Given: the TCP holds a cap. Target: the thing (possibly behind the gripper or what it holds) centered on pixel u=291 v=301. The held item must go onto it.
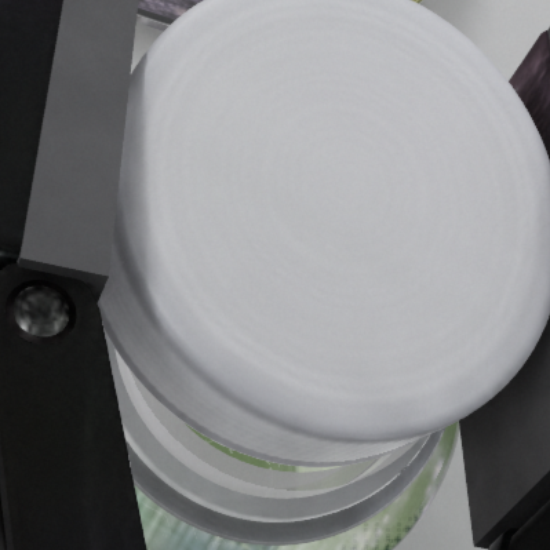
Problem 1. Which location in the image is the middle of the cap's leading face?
[298, 226]
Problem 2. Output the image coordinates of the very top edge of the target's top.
[284, 131]
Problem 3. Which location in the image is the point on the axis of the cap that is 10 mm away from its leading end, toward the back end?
[338, 191]
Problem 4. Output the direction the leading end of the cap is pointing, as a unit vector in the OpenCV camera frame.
[-0.24, 0.47, 0.85]
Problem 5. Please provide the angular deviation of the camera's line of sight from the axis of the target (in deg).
15 degrees
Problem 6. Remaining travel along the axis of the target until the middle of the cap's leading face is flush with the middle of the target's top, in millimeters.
Hard to tell from nearly end-on: about 14 to 29 mm. A side view would settle it.
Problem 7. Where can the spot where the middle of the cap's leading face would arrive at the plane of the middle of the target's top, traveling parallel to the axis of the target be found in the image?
[267, 275]
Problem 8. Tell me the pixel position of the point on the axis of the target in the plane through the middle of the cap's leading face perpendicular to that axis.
[326, 256]
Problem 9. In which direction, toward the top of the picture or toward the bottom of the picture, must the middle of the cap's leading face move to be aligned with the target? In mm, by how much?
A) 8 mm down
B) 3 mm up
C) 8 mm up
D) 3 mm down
D
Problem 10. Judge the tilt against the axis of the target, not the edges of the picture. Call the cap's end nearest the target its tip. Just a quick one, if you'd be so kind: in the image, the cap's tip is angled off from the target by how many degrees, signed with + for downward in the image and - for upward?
+2°
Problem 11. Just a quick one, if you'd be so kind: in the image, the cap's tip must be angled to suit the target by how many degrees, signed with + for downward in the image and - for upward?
-2°
